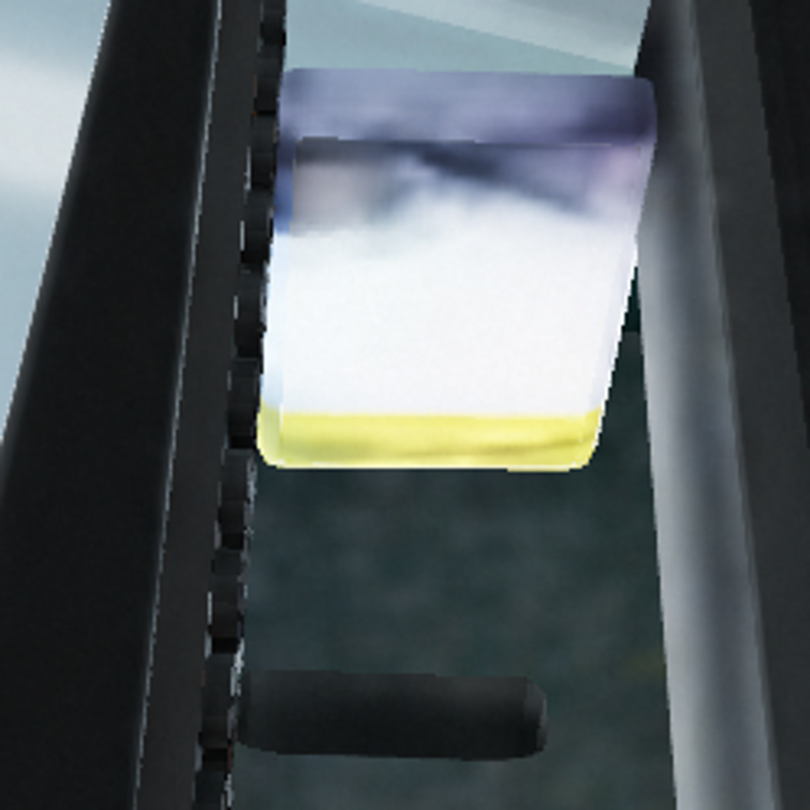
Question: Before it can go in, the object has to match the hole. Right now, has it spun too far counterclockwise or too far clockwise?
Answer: counterclockwise

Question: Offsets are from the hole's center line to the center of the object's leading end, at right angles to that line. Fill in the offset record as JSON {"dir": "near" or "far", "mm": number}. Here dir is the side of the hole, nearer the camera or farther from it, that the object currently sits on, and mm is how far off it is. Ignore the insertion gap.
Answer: {"dir": "far", "mm": 3.4}

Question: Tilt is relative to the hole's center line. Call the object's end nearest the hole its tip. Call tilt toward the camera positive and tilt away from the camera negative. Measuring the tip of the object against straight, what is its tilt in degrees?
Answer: -2°
